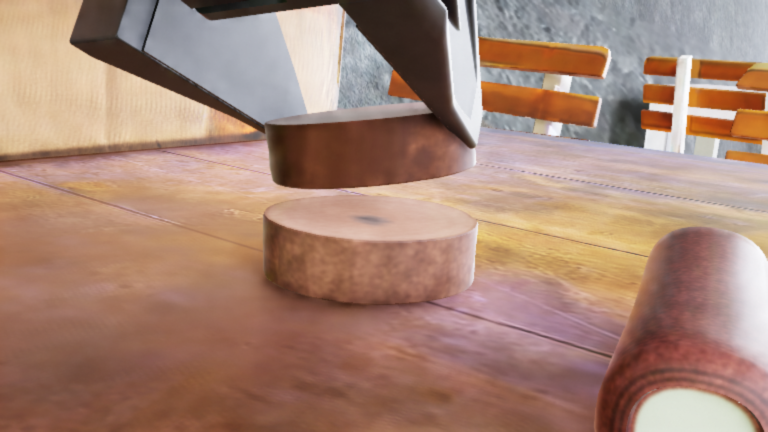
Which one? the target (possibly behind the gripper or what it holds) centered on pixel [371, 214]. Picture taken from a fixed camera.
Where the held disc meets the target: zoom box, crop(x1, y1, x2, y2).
crop(170, 0, 590, 420)
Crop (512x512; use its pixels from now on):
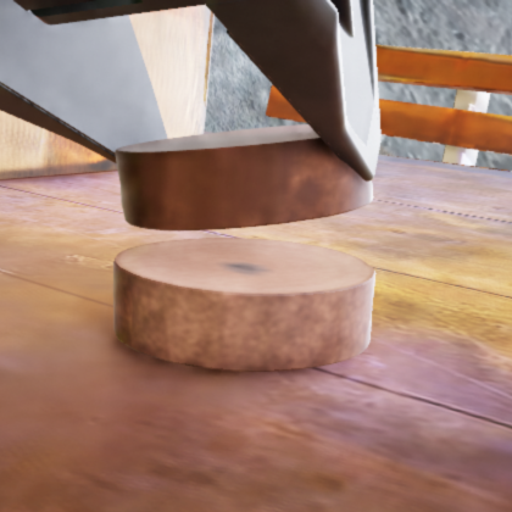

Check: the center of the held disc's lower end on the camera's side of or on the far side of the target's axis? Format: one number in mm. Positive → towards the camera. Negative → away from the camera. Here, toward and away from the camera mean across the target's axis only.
-0.7

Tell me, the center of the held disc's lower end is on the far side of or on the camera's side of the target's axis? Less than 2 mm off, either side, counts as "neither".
neither

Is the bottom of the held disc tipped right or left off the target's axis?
Right

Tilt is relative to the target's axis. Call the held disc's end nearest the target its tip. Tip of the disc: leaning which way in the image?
Right

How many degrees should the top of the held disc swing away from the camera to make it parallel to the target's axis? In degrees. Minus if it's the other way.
-1
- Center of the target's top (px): (246, 262)
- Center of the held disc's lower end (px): (251, 207)
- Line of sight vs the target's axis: 77°

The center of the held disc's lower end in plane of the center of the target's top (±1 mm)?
No
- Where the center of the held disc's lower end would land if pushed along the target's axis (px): (247, 261)
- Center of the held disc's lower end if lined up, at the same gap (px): (249, 207)
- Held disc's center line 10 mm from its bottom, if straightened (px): (253, 169)
